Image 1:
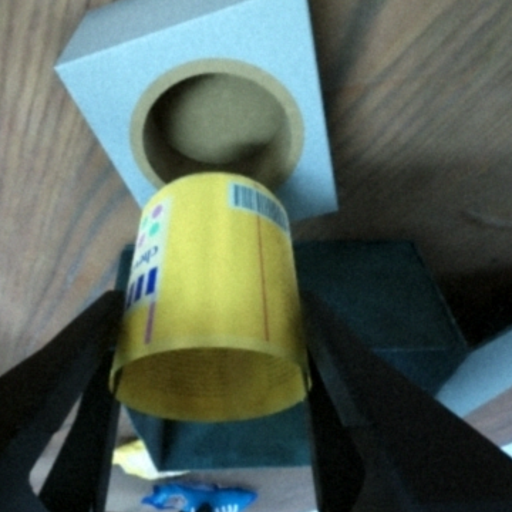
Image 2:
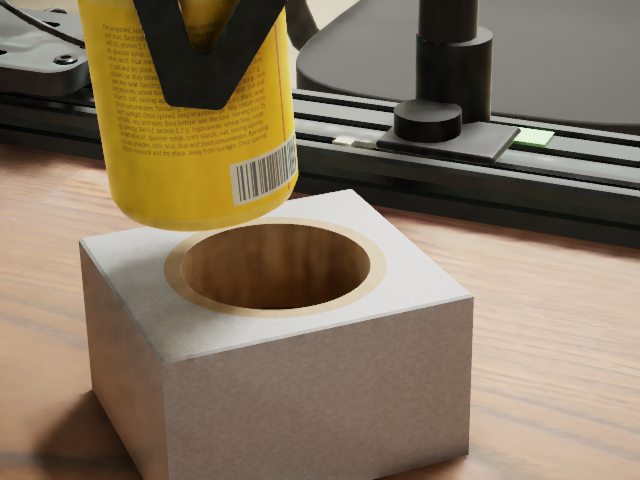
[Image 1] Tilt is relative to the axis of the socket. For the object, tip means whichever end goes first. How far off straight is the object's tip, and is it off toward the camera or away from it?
4°, toward the camera
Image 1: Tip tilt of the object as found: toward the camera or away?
As found, the tip is tilted 4° toward the camera.
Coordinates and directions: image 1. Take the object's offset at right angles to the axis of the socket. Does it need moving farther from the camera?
No.
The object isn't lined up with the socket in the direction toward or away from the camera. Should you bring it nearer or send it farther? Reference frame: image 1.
Nearer
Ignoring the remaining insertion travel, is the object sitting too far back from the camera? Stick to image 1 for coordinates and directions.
Yes.
